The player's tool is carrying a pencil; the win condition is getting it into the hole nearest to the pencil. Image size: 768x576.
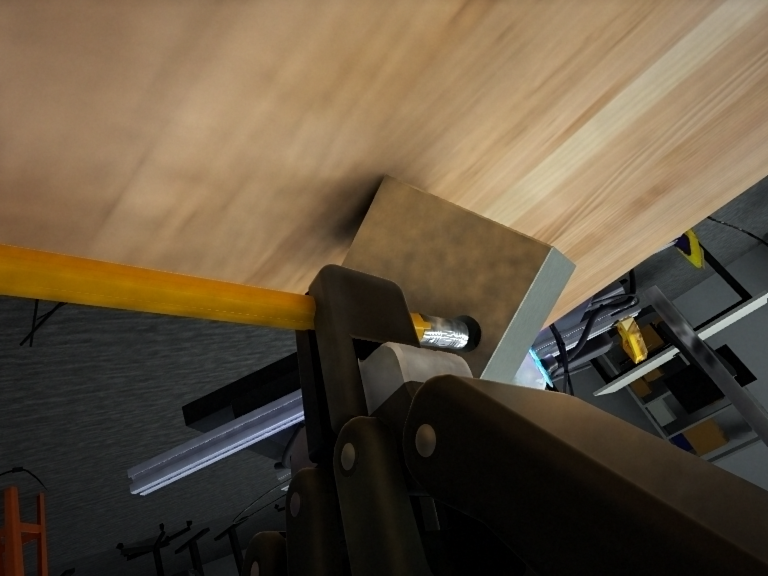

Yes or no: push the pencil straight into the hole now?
No. Swing the pencil's rear end 19 degrees to the near side, pivoting on its leading end. Then slide it straight in.
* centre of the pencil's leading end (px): (458, 335)
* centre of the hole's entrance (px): (463, 333)
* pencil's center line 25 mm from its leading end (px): (385, 324)
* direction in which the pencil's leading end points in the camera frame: [0.80, 0.16, 0.58]
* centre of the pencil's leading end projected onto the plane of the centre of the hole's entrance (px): (464, 336)
